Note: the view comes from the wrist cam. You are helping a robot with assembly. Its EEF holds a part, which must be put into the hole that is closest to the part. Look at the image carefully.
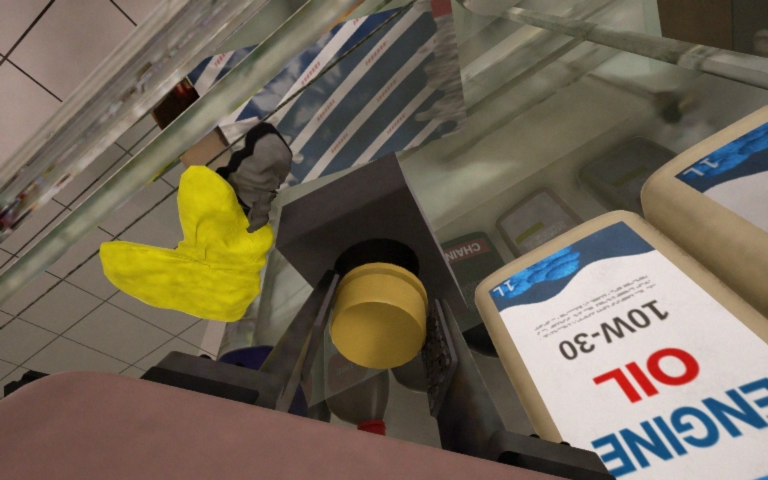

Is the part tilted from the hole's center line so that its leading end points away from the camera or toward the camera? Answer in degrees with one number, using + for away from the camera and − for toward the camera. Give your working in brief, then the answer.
Leading end at [381, 300]
20 mm back along its center line: [377, 329]
If it were straight, that would be at [386, 333]
The difference has a component of 4.5 px toward the camera
At about 1.37 px/mm, that's 4.5 / 1.37 = 3.3 mm
Its back end leans asin(3.3 / 20) = 9° that way, so its leading end points away from the camera
Answer: 9
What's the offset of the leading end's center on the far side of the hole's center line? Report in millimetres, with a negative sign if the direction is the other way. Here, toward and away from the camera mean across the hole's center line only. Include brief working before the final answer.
Leading end at [381, 300], hole at [376, 272]
Gap along the axis ≈ 20.0 mm
Pushed straight in, it lands at [376, 273]
Its miss has a component of 0.5 px away from the camera
Scale that way ≈ 1.33 px/mm
Offset = 0.5 / 1.33 = 0.4 mm
Answer: 0.4
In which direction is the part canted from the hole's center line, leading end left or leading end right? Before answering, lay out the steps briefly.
Leading end at [381, 300]
20 mm back along its center line: [377, 329]
If it were straight, that would be at [386, 333]
The difference has a component of 8.3 px left
At about 2.22 px/mm, that's 8.3 / 2.22 = 3.7 mm
Its back end leans asin(3.7 / 20) = 11° that way, so its leading end points right
Answer: right
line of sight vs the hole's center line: 44°
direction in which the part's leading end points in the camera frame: [0.08, -0.49, 0.87]
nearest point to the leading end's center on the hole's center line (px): [381, 300]
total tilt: 14°
